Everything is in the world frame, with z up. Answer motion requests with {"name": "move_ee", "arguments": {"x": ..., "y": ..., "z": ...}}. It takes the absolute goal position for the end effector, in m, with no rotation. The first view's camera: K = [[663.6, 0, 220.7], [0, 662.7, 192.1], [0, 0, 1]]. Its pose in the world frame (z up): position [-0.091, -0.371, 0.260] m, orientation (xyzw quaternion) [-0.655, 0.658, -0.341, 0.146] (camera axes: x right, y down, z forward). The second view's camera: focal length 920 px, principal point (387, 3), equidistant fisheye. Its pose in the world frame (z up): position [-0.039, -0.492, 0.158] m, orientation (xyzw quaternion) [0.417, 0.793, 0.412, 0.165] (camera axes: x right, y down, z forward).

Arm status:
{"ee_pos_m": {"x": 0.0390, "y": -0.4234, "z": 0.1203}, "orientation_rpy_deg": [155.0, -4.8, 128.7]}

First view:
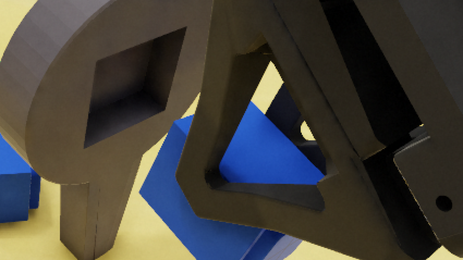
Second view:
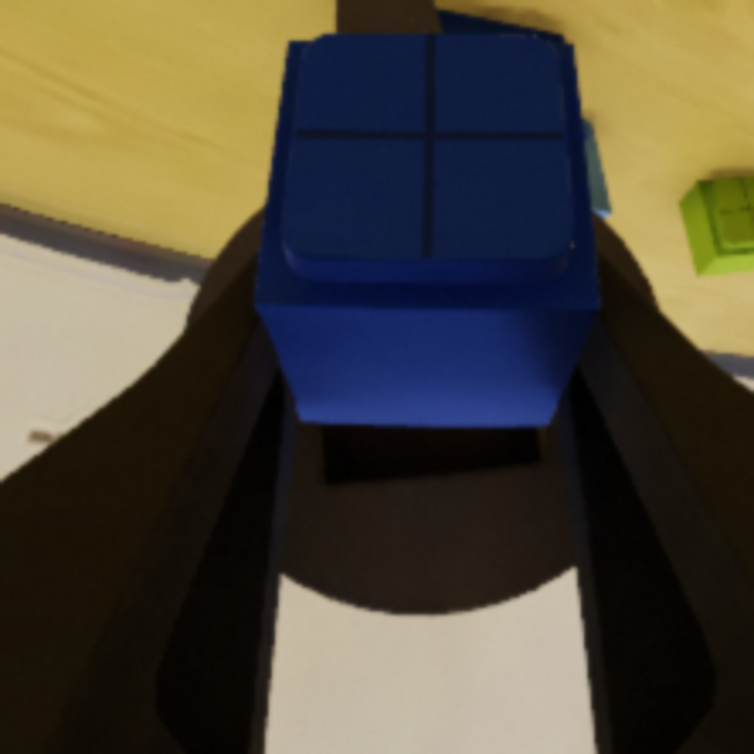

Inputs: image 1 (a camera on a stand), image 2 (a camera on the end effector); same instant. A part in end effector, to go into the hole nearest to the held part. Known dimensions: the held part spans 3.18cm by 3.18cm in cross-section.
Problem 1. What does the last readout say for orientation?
[155.0, -4.8, 128.7]
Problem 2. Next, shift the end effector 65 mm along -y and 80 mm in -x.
{"name": "move_ee", "arguments": {"x": -0.0410, "y": -0.4884, "z": 0.1203}}
